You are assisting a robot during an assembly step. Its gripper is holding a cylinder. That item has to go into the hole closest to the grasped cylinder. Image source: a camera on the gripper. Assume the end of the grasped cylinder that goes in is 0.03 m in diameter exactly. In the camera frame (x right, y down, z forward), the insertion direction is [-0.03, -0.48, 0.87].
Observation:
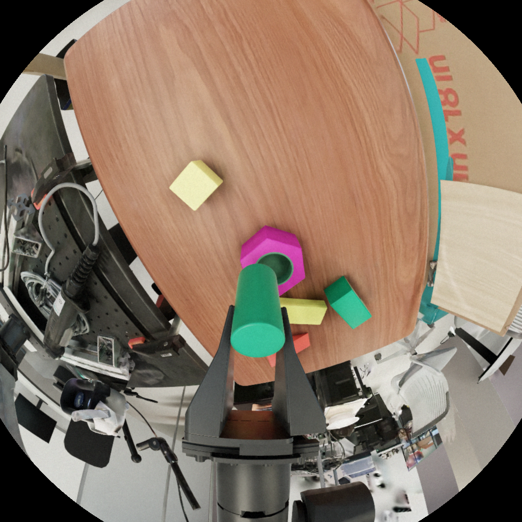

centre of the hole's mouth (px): (273, 269)
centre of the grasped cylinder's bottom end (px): (257, 280)
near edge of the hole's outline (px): (272, 253)
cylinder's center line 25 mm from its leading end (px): (257, 300)
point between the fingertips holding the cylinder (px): (259, 309)
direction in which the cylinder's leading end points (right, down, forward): [-0.02, -0.47, 0.88]
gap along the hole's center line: 24 mm
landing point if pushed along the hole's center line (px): (257, 264)
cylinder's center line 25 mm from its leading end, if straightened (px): (257, 300)
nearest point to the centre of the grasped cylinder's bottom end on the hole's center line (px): (276, 285)

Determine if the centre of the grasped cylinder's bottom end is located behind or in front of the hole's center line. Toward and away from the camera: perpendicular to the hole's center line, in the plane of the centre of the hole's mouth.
in front

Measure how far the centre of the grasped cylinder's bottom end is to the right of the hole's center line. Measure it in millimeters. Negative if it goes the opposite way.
-14

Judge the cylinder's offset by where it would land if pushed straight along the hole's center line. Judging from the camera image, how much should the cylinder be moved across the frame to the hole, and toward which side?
14 mm toward the right

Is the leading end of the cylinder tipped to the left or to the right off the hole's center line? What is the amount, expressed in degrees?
0°

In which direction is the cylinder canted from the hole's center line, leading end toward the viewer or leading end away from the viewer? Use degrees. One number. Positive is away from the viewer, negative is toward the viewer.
1
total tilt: 1°
